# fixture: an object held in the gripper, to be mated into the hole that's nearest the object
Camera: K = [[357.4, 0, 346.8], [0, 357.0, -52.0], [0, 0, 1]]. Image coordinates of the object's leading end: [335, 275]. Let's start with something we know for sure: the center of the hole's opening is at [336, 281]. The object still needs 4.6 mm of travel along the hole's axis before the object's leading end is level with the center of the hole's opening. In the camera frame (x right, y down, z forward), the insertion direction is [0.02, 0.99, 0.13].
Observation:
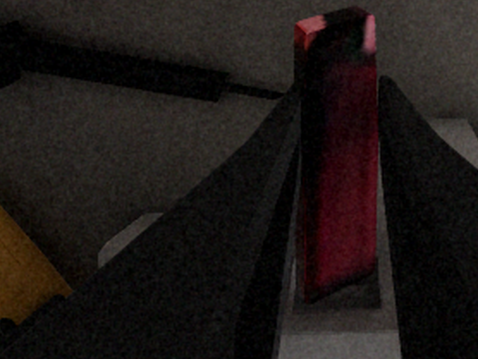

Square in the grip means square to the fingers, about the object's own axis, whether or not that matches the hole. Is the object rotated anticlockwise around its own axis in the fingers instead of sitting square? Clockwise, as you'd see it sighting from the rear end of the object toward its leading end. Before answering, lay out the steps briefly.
Across its leading end, its midline runs from [300, 292] to [367, 259]
Square in the fingers, that would run from [298, 276] to [372, 274]
So it's rolled about 24° anticlockwise
Final answer: Yes
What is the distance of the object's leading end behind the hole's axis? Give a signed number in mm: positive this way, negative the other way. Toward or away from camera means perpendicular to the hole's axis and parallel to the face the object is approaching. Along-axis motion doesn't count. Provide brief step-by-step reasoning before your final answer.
Leading end at [335, 275], hole at [336, 281]
Gap along the axis ≈ 4.6 mm
Pushed straight in, it lands at [335, 288]
Its miss has a component of 6.8 px toward the viewer
Scale that way ≈ 3.44 px/mm
Offset = 6.8 / 3.44 = 2.0 mm
Final answer: -2.0
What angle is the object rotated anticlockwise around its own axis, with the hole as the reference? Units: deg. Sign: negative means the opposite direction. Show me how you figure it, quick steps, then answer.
Across its leading end, its midline runs from [300, 292] to [367, 259]
Matched to the hole, that would run from [298, 275] to [372, 275]
So it's rolled about 25° anticlockwise
Final answer: +25
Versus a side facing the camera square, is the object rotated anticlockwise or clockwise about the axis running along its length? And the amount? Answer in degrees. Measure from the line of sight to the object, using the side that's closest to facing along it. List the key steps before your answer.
Across its leading end, its midline runs from [300, 292] to [367, 259]
Square to the camera, that would run from [298, 277] to [371, 273]
So it's rolled about 22° anticlockwise
Final answer: Anticlockwise, 22°
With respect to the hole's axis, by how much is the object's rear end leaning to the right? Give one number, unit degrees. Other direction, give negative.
0
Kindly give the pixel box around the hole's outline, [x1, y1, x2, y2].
[286, 256, 384, 310]
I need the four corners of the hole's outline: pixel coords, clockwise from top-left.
[294, 257], [379, 256], [384, 309], [286, 310]
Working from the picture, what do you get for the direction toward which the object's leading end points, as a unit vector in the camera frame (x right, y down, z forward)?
[0.01, 0.99, 0.14]
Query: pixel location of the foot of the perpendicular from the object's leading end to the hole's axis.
[335, 268]
